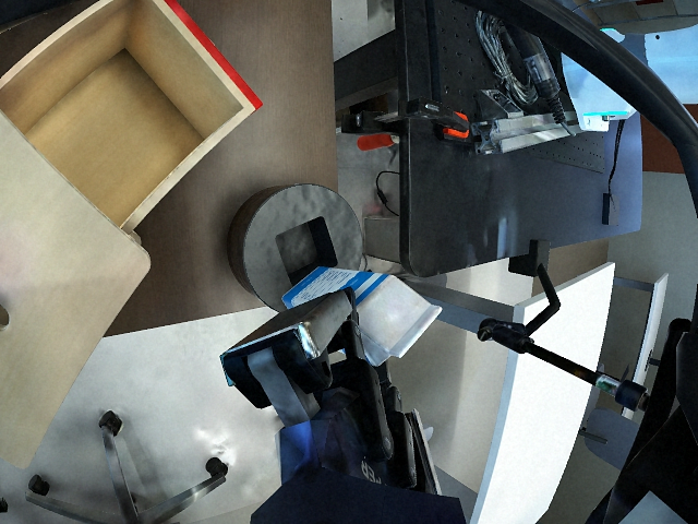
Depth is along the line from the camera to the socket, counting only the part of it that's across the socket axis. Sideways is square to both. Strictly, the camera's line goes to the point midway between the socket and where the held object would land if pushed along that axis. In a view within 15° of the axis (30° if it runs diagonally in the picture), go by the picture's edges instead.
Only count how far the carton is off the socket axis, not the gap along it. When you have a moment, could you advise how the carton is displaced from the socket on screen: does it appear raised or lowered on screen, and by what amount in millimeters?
Lowered, 33.2 mm
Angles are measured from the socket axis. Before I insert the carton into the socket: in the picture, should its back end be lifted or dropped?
Dropped
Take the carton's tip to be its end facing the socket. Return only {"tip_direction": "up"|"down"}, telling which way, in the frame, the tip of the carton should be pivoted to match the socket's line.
{"tip_direction": "up"}
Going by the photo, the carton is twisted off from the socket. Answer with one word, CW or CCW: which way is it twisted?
CCW
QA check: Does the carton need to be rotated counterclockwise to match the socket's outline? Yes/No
No
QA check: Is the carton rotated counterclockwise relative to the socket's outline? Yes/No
Yes
